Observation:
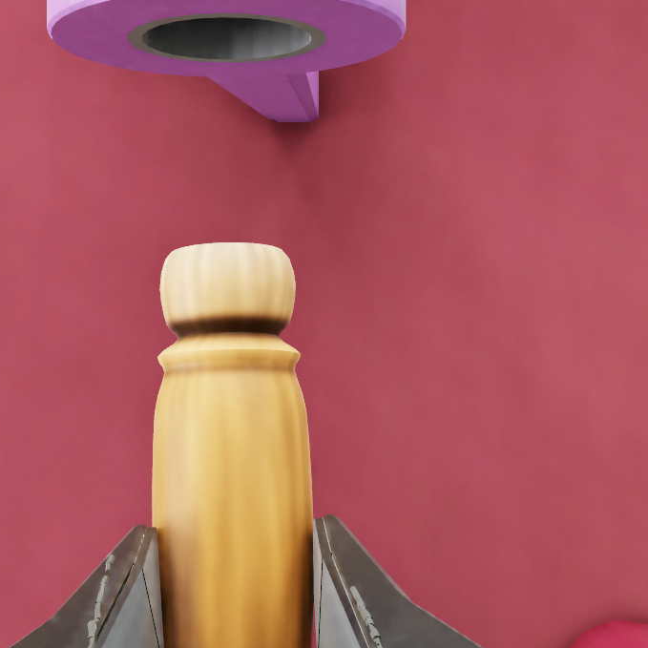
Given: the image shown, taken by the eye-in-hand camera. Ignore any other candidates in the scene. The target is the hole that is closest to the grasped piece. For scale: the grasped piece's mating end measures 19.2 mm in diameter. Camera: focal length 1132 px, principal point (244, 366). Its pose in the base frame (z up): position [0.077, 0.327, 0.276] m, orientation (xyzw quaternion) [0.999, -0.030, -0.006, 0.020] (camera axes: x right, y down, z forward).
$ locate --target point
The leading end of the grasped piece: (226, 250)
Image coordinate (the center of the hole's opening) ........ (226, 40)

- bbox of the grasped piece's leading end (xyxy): [164, 238, 289, 262]
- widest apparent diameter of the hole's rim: 170 px
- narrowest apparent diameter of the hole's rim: 42 px
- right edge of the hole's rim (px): (311, 40)
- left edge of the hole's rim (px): (141, 39)
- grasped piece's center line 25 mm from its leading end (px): (230, 434)
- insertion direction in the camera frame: [0.00, -1.00, -0.04]
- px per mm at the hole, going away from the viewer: 1.8
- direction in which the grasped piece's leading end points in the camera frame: [-0.02, -1.00, 0.09]
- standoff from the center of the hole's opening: 30 mm
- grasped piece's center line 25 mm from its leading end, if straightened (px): (227, 433)
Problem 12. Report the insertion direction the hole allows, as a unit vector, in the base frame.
[0.06, 1.00, 0.00]
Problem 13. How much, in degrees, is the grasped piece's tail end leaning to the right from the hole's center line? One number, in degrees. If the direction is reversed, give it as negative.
1
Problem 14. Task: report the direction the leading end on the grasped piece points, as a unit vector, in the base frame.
[0.04, 0.99, -0.13]
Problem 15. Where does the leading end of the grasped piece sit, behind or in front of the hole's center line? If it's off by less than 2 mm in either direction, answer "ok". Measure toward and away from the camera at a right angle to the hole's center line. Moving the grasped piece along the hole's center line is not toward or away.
in front
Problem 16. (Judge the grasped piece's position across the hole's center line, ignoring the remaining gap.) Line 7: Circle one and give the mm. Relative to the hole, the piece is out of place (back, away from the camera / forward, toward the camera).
Forward, toward the camera, 6 mm
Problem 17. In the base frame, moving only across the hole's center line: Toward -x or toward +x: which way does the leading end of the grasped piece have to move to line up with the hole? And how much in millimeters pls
0 mm
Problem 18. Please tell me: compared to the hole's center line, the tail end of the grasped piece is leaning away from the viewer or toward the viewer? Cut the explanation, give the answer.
toward
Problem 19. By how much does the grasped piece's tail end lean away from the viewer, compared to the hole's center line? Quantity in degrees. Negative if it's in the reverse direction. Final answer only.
-7
